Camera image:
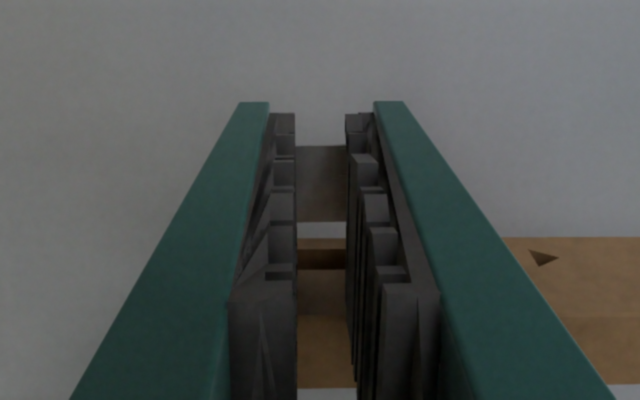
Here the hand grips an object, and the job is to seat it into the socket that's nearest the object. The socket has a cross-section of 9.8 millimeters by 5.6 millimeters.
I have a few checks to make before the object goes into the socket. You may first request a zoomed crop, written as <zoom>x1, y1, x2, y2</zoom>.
<zoom>140, 60, 400, 320</zoom>
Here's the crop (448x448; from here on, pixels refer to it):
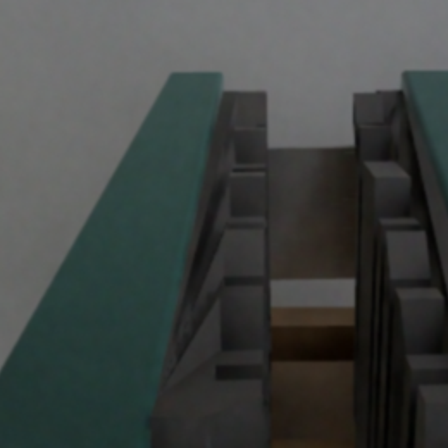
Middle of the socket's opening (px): [306, 343]
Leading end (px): [306, 262]
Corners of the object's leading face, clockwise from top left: [256, 247], [354, 245], [358, 278], [256, 280]
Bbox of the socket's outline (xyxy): [251, 325, 363, 361]
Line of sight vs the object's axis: 51°
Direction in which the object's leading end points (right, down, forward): [0.00, 0.79, 0.61]
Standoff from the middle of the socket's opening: 0.7 cm
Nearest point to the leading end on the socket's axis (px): [307, 275]
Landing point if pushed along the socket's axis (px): [305, 329]
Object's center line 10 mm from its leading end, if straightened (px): [308, 159]
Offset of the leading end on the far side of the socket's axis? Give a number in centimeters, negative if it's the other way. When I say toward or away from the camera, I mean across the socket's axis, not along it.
0.2
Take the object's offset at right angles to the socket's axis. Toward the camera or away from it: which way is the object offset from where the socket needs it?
Away
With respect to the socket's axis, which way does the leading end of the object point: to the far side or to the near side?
Far side
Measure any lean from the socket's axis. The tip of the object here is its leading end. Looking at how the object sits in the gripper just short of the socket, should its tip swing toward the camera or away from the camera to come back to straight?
Its tip should swing 9° toward the camera.
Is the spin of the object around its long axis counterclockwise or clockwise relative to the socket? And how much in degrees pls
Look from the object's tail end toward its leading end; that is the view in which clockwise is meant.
0°
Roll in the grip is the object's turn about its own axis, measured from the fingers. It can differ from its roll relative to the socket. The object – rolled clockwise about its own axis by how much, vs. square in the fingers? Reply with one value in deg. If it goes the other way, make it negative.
-1
